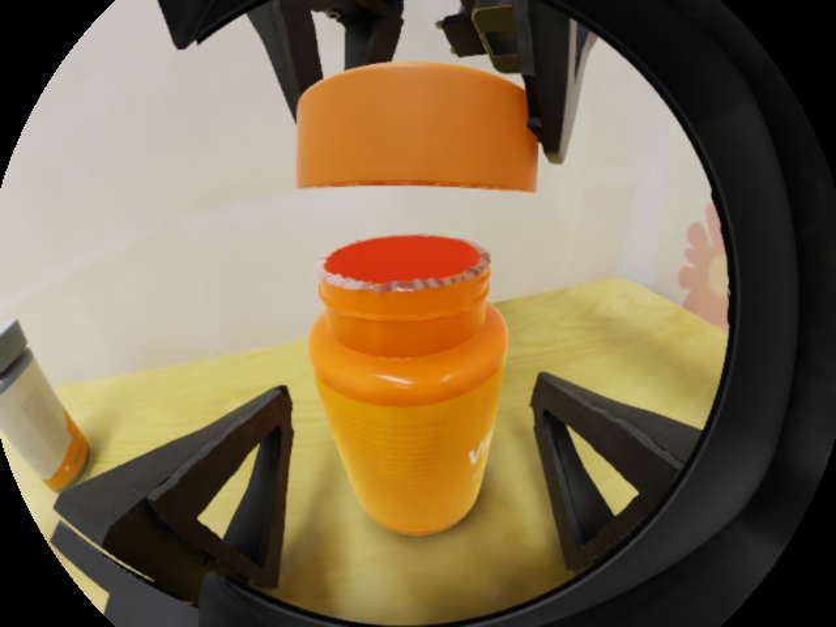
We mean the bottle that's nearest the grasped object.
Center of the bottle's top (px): [403, 252]
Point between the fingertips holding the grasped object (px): [418, 146]
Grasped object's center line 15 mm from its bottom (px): [417, 118]
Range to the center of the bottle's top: 6.9 cm
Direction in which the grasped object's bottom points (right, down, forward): [-0.02, 0.91, 0.41]
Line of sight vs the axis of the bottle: 74°
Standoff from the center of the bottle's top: 0.015 m
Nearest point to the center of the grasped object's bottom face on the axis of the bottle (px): [399, 185]
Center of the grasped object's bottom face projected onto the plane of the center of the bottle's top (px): [418, 252]

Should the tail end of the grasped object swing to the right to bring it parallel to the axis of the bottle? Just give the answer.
No

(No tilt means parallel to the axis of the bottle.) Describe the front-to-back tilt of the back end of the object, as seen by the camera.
Leaning away from the camera

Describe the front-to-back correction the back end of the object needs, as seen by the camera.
Leaning toward the camera
